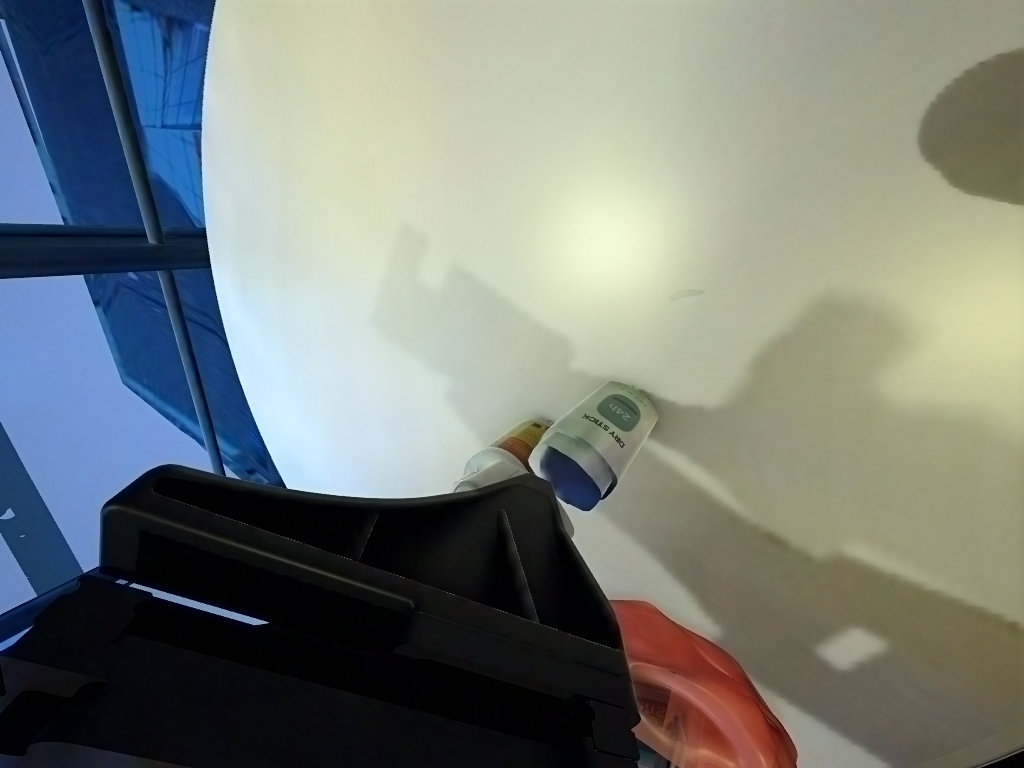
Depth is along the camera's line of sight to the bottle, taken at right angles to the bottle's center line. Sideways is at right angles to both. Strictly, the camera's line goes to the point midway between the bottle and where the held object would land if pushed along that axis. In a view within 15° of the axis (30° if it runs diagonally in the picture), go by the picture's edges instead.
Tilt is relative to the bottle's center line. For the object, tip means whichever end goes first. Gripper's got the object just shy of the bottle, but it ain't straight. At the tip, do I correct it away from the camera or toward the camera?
Toward
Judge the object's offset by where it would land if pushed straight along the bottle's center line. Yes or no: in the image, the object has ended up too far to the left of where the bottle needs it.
Yes
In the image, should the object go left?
No
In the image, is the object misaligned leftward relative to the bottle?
Yes
